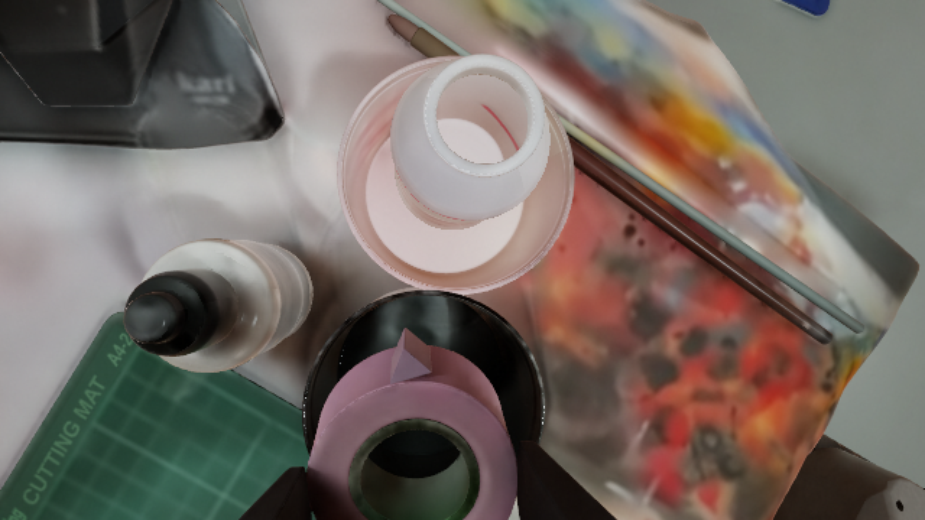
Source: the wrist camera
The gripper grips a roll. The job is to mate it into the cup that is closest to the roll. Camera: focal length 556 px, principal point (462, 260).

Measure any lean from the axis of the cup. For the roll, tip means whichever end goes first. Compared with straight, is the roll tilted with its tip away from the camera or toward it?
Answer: It's tilted with its tip toward the camera.
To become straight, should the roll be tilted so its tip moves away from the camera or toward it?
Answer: It should be tilted so its tip moves away from the camera.
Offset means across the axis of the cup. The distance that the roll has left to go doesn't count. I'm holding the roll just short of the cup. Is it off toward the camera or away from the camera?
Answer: It's off toward the camera.
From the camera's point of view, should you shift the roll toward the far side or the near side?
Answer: The far side
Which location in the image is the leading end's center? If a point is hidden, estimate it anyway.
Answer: (413, 431)
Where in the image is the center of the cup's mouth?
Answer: (426, 411)
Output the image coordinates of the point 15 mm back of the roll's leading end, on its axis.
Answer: (413, 469)
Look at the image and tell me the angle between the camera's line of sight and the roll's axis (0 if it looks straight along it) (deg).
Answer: 29°
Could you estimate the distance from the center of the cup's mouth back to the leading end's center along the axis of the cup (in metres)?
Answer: 0.021 m
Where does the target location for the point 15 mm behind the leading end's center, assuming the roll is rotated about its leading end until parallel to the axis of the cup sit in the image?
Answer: (414, 455)
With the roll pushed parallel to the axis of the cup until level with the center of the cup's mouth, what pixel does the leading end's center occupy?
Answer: (412, 406)
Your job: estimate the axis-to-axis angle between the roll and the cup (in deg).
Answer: 11°
